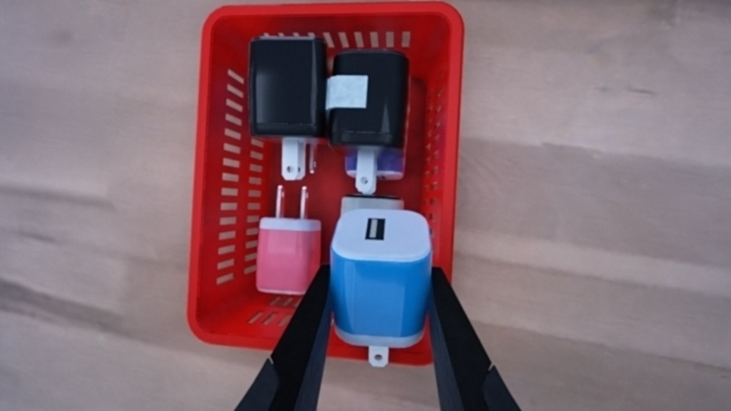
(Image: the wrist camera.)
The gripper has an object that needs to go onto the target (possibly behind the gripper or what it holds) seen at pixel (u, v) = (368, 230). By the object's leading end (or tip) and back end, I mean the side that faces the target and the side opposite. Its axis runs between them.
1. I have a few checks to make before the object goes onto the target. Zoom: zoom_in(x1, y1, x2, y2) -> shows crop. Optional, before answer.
zoom_in(290, 160, 490, 360)
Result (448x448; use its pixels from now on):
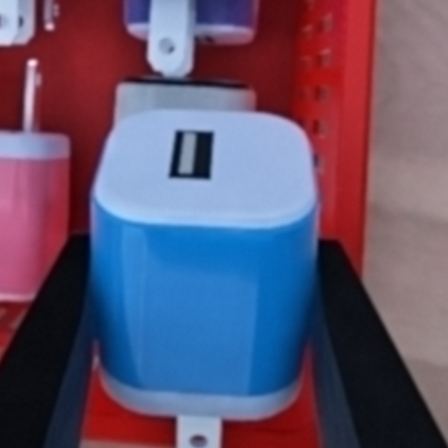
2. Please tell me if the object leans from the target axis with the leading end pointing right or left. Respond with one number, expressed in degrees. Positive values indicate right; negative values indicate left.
-3
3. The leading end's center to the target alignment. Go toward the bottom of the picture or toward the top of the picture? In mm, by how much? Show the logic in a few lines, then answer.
Leading end at [208, 197], target at [175, 158]
Gap along the axis ≈ 35.9 mm
Pushed straight on, it lands at [226, 180]
Its miss has a component of 20.9 px toward the bottom of the picture
Scale that way ≈ 4.96 px/mm
Offset = 20.9 / 4.96 = 4.2 mm
Answer: 4.2 mm up
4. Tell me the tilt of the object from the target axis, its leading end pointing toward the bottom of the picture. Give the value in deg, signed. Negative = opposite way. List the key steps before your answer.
Leading end at [208, 197]
30 mm back along its center line: [199, 325]
If it were straight, that would be at [185, 219]
The difference has a component of 110.8 px toward the bottom of the picture
At about 7.73 px/mm, that's 110.8 / 7.73 = 14.3 mm
Its back end leans asin(14.3 / 30) = 28° that way, so its leading end points toward the top of the picture
Answer: -28
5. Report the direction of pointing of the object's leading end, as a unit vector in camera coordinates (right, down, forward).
[0.08, -0.47, 0.88]
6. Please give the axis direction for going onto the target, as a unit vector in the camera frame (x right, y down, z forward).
[0.14, 0.01, 0.99]
